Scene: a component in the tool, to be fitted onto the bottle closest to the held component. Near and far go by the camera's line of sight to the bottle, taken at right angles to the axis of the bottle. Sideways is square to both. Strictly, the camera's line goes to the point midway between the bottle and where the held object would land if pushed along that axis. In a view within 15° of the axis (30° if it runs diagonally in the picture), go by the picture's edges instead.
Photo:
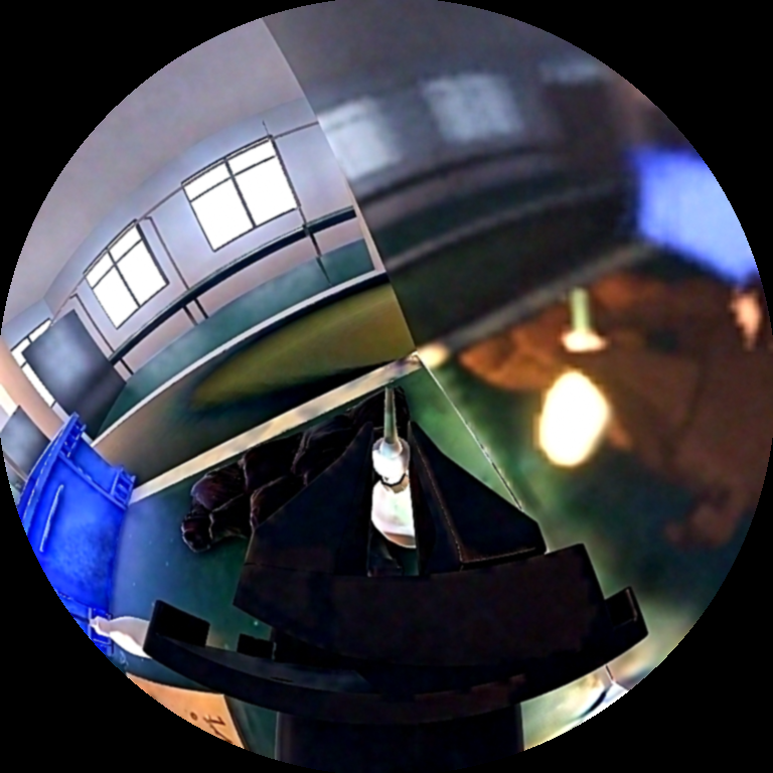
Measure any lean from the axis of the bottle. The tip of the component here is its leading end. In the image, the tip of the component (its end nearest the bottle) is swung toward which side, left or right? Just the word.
left

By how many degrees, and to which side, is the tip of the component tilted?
13° to the left

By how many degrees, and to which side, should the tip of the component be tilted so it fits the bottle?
13° to the right

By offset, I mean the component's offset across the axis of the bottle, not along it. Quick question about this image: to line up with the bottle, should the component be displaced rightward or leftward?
It should be displaced leftward.

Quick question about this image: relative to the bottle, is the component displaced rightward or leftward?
It's displaced rightward.

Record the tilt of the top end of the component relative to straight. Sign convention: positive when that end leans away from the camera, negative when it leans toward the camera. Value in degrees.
-6°

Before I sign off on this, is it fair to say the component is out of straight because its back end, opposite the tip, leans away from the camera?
No

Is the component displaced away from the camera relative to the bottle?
Yes

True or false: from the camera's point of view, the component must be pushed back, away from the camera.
False

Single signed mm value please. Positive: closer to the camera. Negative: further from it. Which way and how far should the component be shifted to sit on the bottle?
4.3
